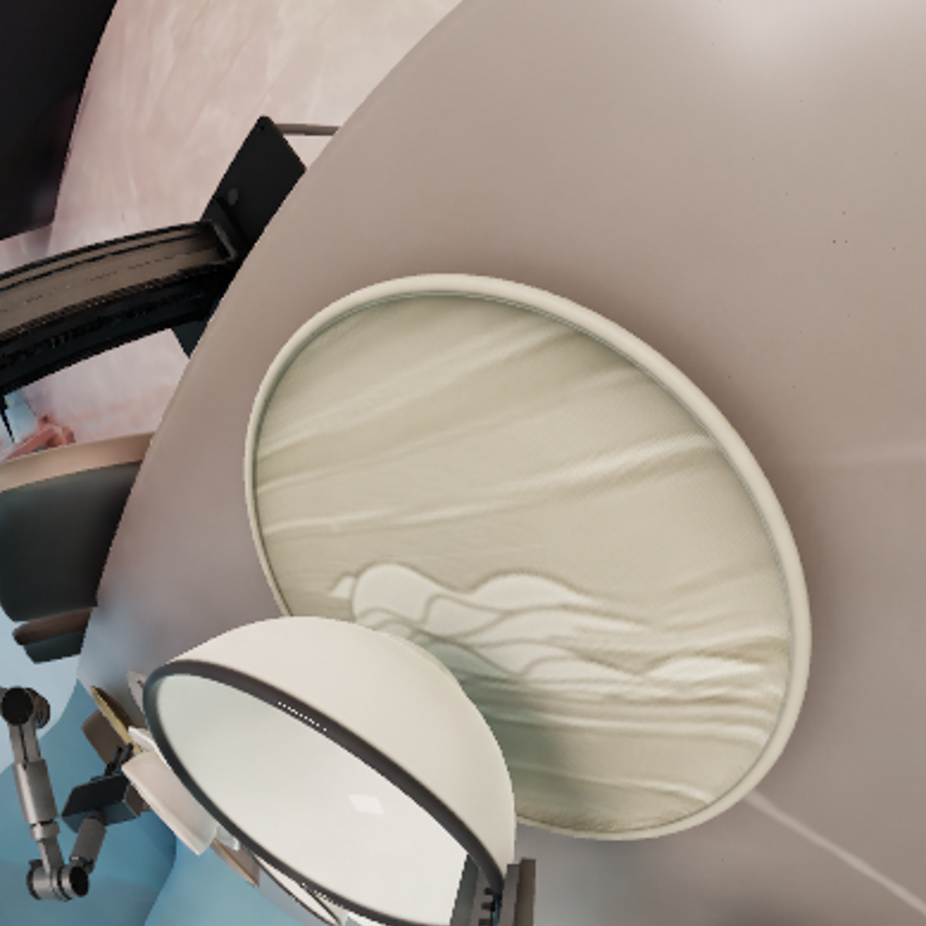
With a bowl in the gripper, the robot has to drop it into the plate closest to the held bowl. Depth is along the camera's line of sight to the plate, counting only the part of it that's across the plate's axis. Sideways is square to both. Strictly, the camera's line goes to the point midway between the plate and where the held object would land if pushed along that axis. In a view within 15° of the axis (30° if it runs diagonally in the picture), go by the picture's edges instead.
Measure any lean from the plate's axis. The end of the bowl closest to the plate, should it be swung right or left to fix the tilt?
It should be swung right.
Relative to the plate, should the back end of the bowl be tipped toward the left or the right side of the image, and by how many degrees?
Toward the left side, 8 degrees
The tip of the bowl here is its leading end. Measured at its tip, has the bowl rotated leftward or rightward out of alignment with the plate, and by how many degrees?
Leftward, 8°
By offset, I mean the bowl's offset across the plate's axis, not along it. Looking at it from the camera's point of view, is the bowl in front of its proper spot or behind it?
behind
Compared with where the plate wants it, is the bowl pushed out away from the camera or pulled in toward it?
Pushed out
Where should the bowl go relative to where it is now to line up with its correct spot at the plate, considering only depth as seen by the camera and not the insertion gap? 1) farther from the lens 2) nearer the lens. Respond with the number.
2
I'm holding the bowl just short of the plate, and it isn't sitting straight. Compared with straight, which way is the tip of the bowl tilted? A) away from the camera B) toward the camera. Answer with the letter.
A
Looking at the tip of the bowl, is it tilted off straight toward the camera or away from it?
Away
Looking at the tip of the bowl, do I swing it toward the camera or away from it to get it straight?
Toward
